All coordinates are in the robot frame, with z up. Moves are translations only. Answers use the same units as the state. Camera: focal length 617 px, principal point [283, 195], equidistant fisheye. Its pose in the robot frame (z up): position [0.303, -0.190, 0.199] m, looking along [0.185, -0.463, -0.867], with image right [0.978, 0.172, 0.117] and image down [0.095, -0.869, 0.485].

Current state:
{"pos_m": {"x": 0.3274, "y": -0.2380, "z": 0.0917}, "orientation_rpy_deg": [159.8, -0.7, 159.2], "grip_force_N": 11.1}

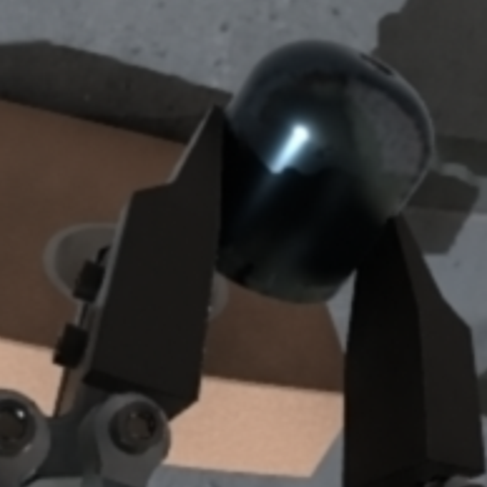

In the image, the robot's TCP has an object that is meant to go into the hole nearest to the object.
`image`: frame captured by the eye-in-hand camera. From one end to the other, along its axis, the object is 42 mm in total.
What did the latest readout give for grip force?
11.1 N
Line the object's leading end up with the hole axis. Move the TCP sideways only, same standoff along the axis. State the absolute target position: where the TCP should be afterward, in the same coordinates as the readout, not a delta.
{"x": 0.3074, "y": -0.2344, "z": 0.0799}
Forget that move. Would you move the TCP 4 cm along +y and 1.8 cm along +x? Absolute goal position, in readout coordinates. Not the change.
{"x": 0.3454, "y": -0.1980, "z": 0.0917}
